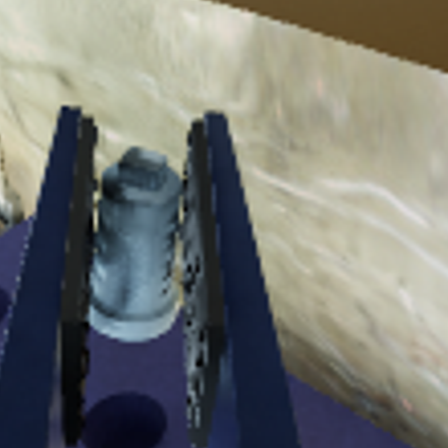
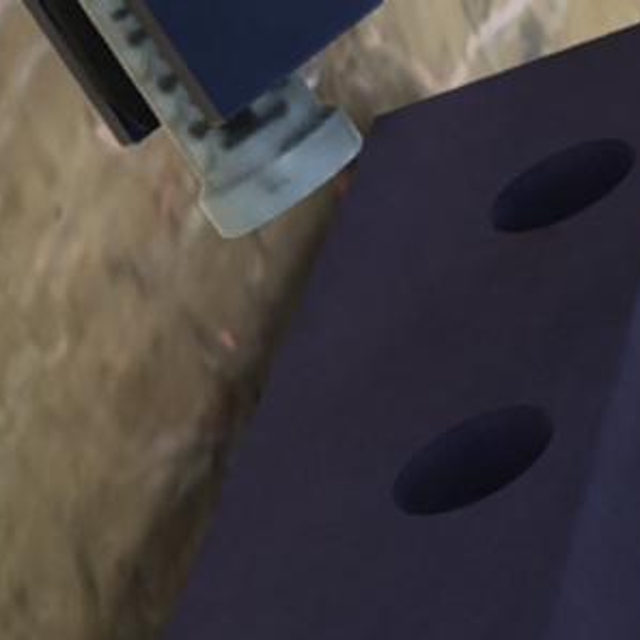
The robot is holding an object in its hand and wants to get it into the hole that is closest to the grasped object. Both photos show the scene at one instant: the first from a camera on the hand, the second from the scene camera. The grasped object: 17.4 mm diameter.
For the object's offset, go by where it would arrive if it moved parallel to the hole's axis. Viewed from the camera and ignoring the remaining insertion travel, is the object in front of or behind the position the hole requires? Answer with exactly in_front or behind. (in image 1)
in_front
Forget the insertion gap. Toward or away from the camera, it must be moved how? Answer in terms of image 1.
Away from the camera
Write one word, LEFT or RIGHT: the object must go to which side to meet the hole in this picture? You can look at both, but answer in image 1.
LEFT
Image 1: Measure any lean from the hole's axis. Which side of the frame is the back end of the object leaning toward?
Right
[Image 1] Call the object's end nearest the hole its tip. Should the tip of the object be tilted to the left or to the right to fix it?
The tip should be tilted to the right.
